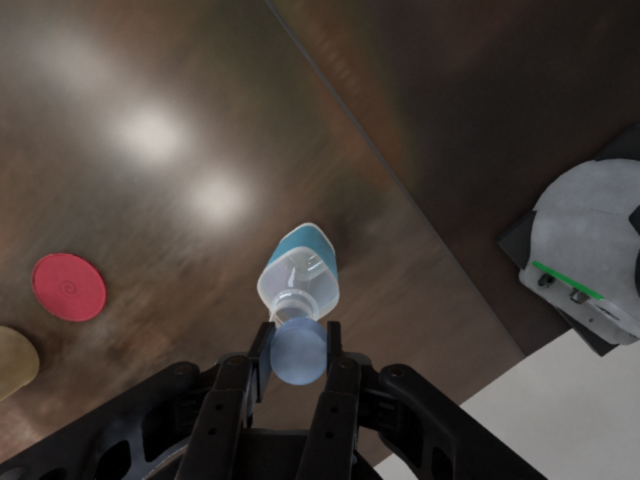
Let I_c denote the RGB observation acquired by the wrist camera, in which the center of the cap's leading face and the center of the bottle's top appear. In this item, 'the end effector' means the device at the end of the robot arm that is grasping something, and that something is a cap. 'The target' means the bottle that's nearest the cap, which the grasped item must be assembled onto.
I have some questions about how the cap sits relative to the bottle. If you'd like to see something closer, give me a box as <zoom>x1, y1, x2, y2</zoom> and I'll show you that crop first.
<zoom>260, 270, 370, 380</zoom>
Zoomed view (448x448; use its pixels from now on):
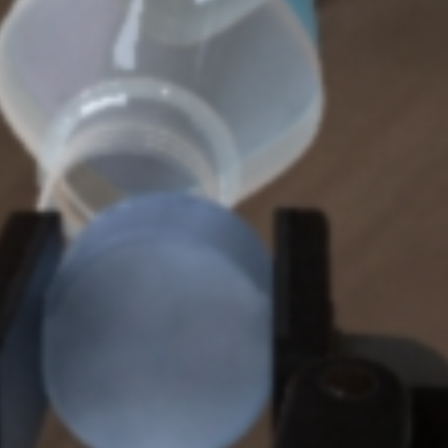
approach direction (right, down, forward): [0.02, -0.26, 0.97]
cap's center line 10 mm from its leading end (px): [161, 332]
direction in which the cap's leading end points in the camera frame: [0.02, -0.02, 1.00]
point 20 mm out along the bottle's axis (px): [110, 311]
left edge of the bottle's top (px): [36, 213]
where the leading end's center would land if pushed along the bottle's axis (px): [175, 245]
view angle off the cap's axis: 21°

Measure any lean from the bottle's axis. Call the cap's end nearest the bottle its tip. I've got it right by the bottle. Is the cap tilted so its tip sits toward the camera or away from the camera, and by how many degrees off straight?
Tip away from the camera, 14°

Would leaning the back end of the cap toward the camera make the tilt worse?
Yes
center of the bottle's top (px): [127, 228]
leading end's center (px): [168, 303]
